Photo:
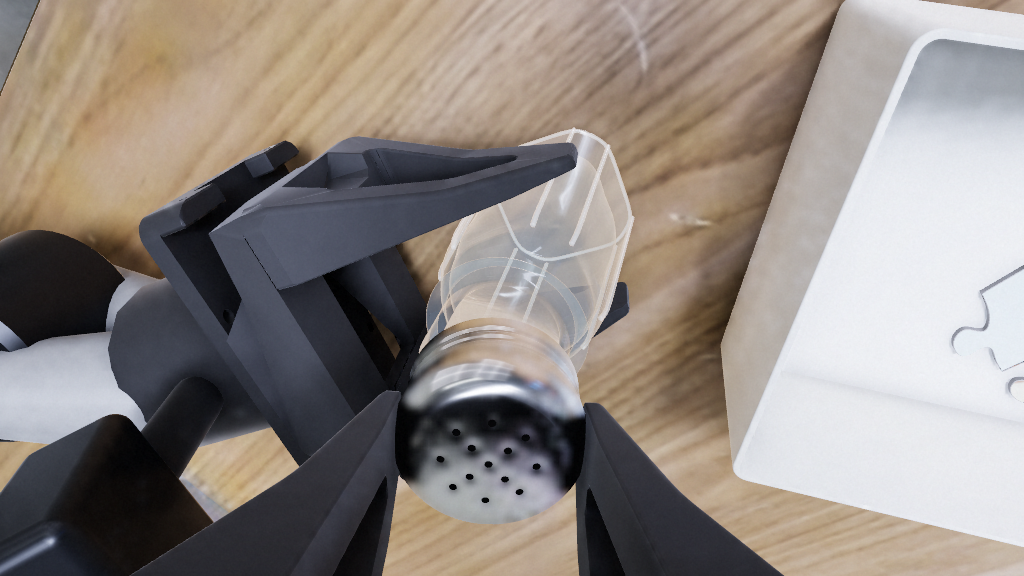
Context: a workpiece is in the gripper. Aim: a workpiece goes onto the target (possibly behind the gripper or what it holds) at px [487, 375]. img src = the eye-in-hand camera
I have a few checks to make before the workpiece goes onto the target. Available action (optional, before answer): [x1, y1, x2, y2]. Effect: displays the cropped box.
[350, 256, 670, 576]
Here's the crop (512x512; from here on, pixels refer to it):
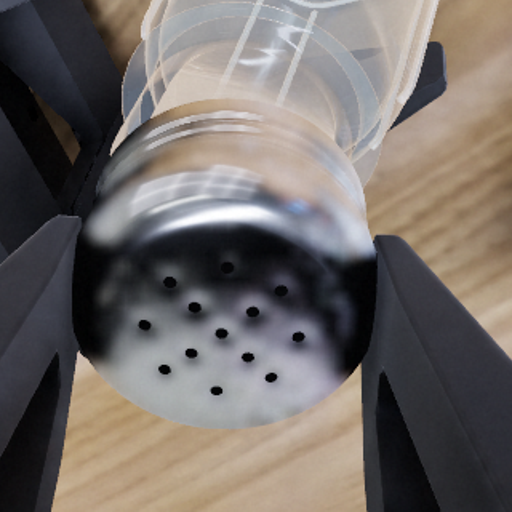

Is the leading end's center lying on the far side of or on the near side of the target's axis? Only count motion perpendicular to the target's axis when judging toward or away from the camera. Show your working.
Leading end at [229, 219], target at [220, 191]
Gap along the axis ≈ 5.0 mm
Pushed straight on, it lands at [239, 193]
Its miss has a component of 5.3 px to the near side
Scale that way ≈ 6.0 px/mm
Offset = 5.3 / 6.0 = 0.9 mm
Answer: near side

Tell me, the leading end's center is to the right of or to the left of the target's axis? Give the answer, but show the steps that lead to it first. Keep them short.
Leading end at [229, 219], target at [220, 191]
Gap along the axis ≈ 5.0 mm
Pushed straight on, it lands at [239, 193]
Its miss has a component of 18.5 px right
Scale that way ≈ 7.88 px/mm
Offset = 18.5 / 7.88 = 2.3 mm
Answer: right

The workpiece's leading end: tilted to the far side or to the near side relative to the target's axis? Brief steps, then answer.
Leading end at [229, 219]
20 mm back along its center line: [222, 326]
If it were straight, that would be at [183, 339]
The difference has a component of 22.6 px to the near side
At about 6.52 px/mm, that's 22.6 / 6.52 = 3.5 mm
Its back end leans asin(3.5 / 20) = 10° that way, so its leading end points to the far side
Answer: far side

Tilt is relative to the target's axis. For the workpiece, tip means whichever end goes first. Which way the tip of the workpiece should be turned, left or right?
It should be turned to the right.

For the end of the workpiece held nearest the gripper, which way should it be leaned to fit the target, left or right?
left
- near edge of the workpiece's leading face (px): [272, 103]
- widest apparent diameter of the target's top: 237 px
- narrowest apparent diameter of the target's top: 178 px
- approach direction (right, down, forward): [0.22, -0.50, 0.84]
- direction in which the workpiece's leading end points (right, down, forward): [0.01, -0.41, 0.91]
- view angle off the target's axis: 41°
